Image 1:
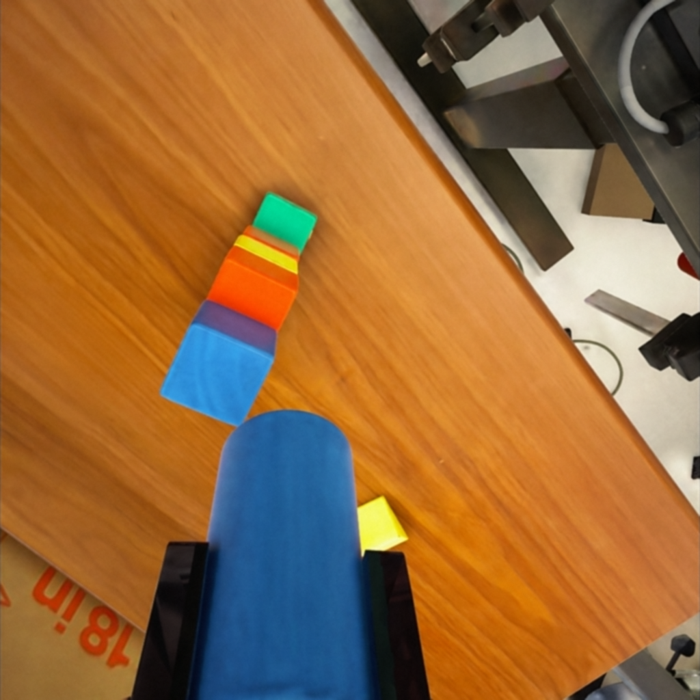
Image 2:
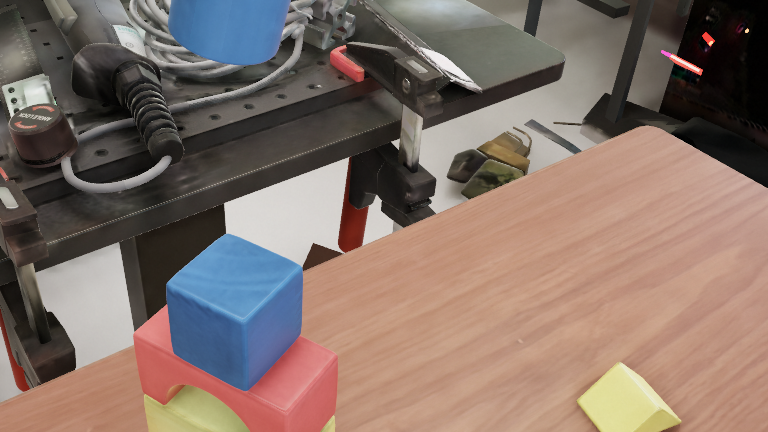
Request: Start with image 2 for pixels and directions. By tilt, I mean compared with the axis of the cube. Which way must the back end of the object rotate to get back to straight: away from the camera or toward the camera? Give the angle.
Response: Away from the camera, 3°

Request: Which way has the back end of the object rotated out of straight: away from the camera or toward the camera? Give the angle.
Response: Toward the camera, 3°

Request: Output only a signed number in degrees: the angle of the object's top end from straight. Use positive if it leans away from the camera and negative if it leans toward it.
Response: -3

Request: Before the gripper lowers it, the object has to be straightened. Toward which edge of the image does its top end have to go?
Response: Left

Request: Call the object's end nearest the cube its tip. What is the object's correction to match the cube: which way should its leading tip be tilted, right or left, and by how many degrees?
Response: Right, 12 degrees

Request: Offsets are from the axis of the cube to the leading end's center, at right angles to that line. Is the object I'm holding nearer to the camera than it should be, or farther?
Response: It's farther than it should be.
